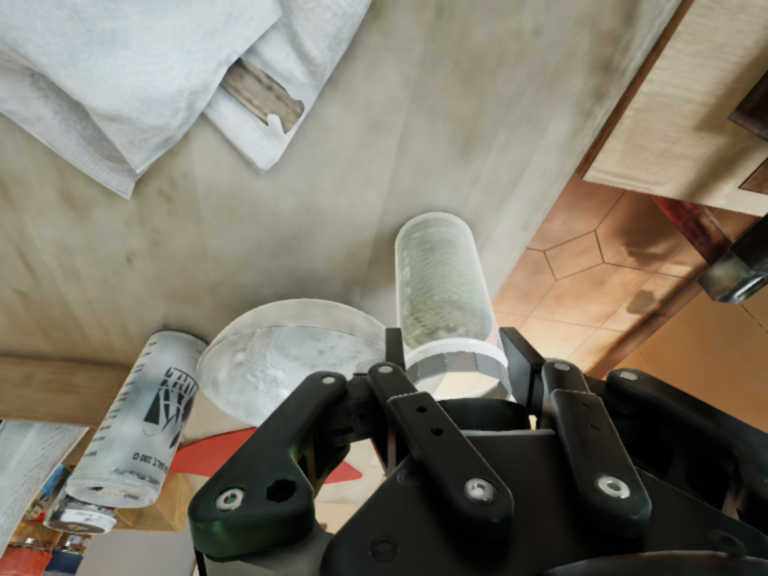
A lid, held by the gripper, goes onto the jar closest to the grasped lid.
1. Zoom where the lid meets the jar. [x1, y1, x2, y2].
[330, 300, 550, 520]
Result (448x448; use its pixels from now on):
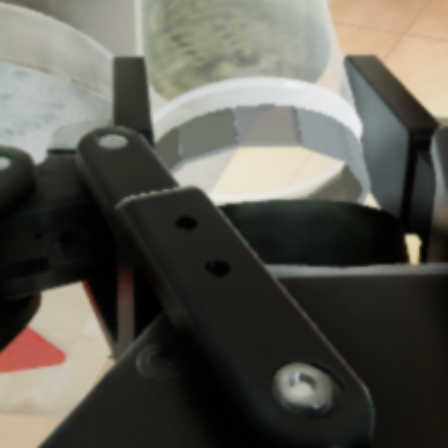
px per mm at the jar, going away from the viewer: 2.4
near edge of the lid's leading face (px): [259, 199]
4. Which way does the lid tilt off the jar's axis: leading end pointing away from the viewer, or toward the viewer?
toward
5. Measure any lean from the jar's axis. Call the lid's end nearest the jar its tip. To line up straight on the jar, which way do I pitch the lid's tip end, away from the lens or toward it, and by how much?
Away from the lens, 12°
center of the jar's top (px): [256, 202]
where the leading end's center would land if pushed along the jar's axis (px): [259, 200]
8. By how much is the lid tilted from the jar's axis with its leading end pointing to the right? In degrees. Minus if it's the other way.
2
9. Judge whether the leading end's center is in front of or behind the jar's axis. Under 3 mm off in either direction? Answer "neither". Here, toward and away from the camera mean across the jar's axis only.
neither
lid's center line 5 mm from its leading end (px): [268, 264]
